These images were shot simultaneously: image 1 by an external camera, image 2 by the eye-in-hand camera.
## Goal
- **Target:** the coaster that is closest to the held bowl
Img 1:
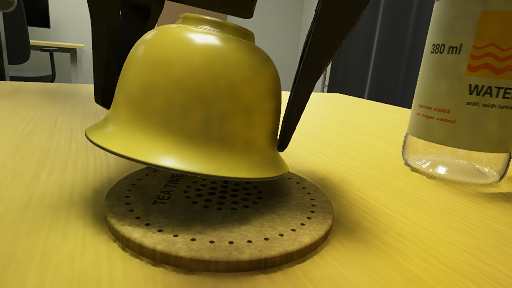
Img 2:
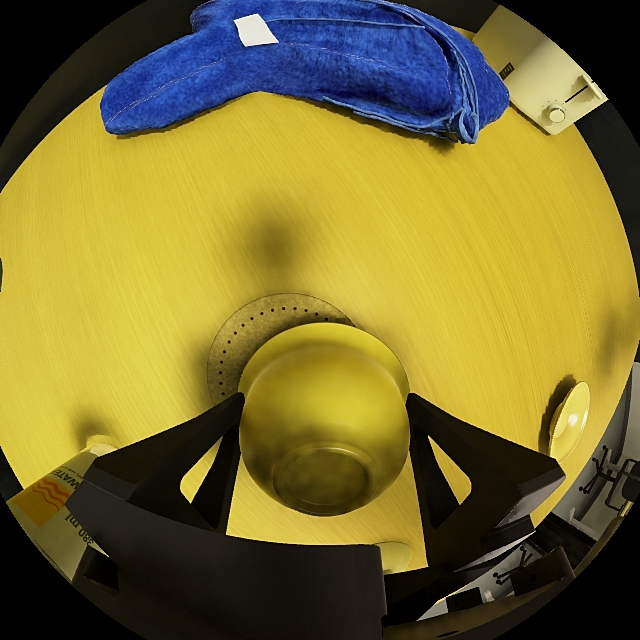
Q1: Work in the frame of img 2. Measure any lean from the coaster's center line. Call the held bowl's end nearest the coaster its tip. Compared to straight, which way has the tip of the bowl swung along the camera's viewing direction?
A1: Toward the camera
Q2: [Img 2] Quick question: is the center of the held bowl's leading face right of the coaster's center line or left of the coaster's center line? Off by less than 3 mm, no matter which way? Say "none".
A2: Right
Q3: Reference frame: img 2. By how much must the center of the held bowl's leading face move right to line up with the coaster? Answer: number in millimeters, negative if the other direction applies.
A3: -14.3
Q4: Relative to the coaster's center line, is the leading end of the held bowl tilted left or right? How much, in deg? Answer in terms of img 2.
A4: 9 degrees right
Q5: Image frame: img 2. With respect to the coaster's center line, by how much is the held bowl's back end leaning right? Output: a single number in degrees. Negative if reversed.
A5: -9
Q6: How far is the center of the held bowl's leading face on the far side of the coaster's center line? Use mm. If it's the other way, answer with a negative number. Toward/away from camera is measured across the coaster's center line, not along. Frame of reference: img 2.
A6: 16.9
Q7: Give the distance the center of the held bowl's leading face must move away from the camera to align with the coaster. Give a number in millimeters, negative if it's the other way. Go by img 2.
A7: -16.9
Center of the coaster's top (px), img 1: [223, 192]
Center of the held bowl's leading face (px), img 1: [193, 149]
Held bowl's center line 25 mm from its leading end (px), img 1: [204, 96]
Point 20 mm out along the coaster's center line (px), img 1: [226, 148]
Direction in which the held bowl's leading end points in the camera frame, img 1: [-0.23, 0.96, 0.16]
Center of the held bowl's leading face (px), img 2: [324, 409]
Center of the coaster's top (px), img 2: [289, 379]
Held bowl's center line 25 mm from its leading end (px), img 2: [324, 435]
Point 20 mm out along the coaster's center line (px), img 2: [289, 388]
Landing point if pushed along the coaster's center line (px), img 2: [320, 401]
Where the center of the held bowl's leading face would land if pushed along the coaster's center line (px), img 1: [192, 176]
